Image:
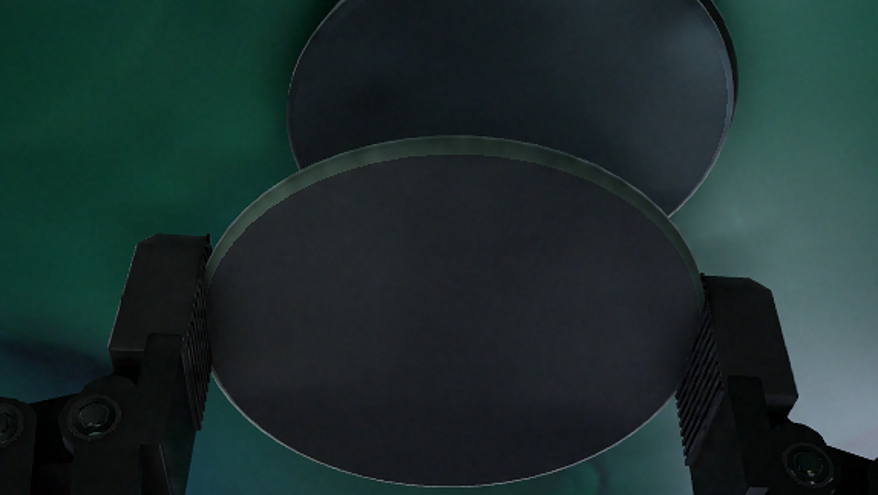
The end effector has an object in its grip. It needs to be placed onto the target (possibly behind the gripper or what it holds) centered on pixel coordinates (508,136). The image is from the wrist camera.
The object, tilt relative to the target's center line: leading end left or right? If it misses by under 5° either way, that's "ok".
ok
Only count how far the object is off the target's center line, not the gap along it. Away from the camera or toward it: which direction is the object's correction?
Toward the camera.
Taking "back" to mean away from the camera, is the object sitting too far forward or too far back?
too far back
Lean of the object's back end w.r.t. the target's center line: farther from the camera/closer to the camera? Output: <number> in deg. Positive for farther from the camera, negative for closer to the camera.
-5
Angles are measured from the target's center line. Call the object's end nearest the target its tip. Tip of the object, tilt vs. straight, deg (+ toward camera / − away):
-5°
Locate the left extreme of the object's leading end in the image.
(204, 342)
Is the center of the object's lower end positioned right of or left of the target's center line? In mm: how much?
Left, 9.4 mm
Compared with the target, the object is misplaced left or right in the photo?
Left
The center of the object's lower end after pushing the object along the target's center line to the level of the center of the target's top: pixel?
(443, 154)
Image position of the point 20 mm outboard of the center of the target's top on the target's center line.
(517, 241)
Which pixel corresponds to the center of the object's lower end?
(449, 331)
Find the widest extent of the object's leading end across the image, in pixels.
502 px
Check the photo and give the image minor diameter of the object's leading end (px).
342 px
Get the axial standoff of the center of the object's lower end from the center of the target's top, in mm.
32.0 mm
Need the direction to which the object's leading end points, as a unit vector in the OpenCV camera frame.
[0.01, -0.71, 0.71]
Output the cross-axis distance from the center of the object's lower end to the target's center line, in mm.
9.9 mm
